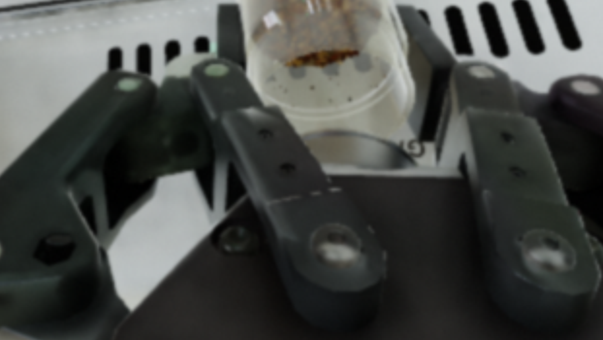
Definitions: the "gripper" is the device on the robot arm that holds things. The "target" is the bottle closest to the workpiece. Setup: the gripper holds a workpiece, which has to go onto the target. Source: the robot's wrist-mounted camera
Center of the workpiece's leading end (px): (330, 206)
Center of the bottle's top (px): (330, 105)
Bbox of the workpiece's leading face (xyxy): [235, 125, 428, 277]
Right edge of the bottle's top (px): (416, 93)
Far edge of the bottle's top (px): (339, 157)
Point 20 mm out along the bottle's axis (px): (344, 175)
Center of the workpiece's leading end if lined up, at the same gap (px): (339, 152)
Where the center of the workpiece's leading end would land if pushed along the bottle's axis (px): (322, 159)
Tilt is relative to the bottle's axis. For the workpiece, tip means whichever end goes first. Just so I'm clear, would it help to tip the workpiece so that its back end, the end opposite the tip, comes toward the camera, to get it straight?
No
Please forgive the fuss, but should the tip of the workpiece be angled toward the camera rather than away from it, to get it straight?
Yes
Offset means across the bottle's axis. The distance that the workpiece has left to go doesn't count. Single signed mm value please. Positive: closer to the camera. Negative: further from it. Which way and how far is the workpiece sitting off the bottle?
-20
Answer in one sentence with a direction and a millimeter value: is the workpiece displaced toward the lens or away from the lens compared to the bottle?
It is displaced 20 mm away from the lens.
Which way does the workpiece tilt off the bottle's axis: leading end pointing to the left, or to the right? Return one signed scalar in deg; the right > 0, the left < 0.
-4
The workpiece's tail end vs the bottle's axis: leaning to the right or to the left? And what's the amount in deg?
4 deg right
